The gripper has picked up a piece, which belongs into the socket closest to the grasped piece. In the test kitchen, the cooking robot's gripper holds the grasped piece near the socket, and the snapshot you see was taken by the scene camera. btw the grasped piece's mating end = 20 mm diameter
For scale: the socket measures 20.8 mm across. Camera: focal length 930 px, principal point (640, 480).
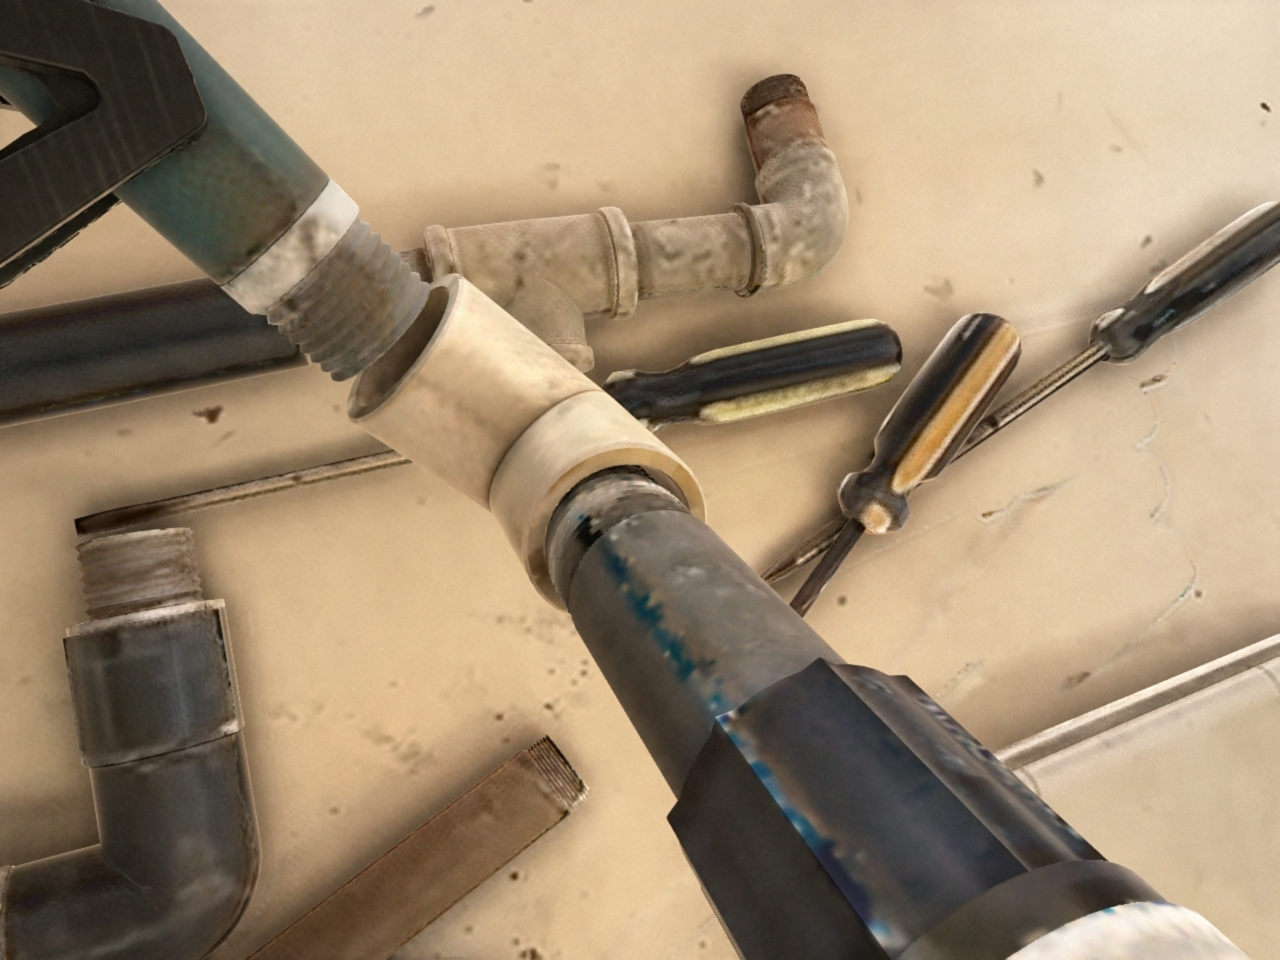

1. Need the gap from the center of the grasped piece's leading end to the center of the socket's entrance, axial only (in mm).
3 mm
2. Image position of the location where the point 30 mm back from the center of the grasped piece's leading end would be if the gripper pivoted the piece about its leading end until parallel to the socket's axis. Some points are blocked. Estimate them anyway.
(193, 195)
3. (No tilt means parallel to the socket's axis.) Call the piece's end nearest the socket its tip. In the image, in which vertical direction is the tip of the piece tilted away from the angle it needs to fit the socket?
Down
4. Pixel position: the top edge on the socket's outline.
(444, 287)
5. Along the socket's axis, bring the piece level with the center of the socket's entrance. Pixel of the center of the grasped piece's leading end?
(400, 346)
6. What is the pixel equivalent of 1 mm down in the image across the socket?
6.7
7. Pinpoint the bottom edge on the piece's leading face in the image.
(334, 381)
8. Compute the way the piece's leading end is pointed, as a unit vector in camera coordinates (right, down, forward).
[0.60, 0.62, 0.51]
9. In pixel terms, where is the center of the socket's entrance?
(401, 344)
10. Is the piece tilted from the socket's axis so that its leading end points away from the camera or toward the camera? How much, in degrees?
0.0°
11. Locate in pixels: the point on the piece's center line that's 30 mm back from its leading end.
(213, 172)
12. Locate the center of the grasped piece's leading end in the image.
(381, 332)
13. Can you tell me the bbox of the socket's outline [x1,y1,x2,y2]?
[357, 287, 447, 403]
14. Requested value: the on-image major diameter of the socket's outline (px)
141 px
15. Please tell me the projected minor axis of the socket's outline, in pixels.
38 px
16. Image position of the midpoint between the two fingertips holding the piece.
(166, 97)
